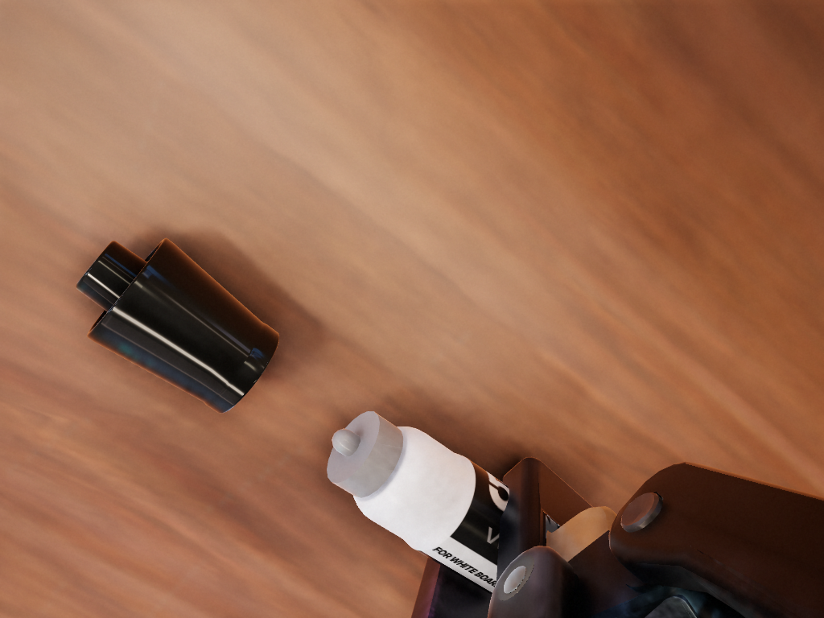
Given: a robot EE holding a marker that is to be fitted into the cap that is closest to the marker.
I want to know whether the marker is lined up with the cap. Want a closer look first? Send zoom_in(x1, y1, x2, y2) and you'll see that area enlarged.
zoom_in(190, 220, 570, 600)
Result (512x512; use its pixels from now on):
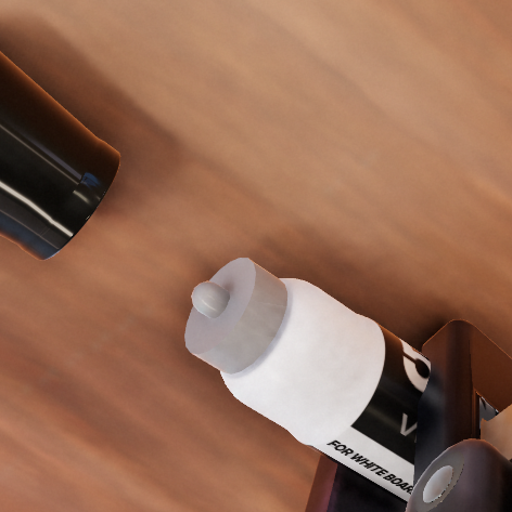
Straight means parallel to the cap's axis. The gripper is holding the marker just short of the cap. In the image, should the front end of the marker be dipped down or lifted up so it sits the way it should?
up
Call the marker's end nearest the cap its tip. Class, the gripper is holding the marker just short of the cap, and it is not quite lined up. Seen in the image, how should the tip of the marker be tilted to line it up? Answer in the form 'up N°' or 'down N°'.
up 2.4°
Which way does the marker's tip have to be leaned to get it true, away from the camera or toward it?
Away
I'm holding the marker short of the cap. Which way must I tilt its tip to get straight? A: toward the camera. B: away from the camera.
B
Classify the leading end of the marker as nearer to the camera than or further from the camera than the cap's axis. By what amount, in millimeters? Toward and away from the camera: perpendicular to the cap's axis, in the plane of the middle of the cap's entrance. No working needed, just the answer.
7 mm nearer
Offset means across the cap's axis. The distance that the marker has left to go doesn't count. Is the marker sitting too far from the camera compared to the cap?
No
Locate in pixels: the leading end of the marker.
(195, 289)
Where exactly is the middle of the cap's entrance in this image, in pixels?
(79, 206)
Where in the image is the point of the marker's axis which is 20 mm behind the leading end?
(318, 367)
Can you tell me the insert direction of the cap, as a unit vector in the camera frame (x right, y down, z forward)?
[-0.73, -0.60, -0.33]
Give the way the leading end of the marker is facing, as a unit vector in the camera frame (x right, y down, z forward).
[-0.73, -0.56, -0.40]
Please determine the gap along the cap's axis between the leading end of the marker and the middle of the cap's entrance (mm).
15
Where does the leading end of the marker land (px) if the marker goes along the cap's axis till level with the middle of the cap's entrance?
(90, 214)
